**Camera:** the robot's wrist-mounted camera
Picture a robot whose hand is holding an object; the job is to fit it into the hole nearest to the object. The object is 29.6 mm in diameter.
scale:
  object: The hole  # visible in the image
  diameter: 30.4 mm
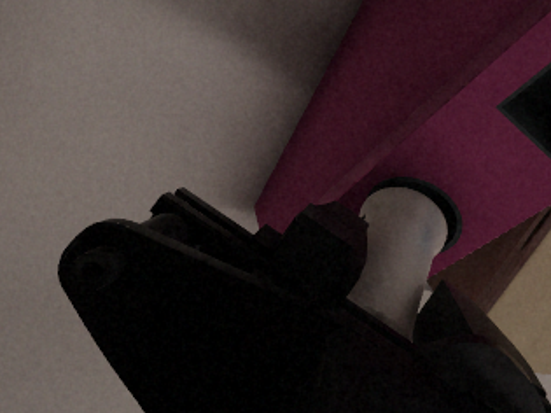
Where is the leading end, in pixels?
(403, 223)

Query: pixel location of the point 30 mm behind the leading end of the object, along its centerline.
(377, 290)

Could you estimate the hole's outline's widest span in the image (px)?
90 px

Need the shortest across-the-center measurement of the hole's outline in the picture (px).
65 px

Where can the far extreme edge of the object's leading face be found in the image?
(390, 255)

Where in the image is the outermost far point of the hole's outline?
(400, 246)

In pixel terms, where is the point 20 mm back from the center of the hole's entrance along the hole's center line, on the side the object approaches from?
(395, 261)

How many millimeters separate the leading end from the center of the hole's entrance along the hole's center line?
4 mm

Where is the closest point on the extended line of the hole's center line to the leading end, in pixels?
(409, 226)

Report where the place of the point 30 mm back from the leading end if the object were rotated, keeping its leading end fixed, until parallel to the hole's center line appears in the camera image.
(373, 296)

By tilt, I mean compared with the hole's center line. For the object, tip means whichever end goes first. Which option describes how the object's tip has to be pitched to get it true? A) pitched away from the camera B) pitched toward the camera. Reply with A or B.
B

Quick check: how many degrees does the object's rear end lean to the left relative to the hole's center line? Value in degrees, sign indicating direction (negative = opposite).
-1

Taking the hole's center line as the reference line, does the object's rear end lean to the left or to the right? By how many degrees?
right, 1°

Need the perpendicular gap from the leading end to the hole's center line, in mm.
2 mm
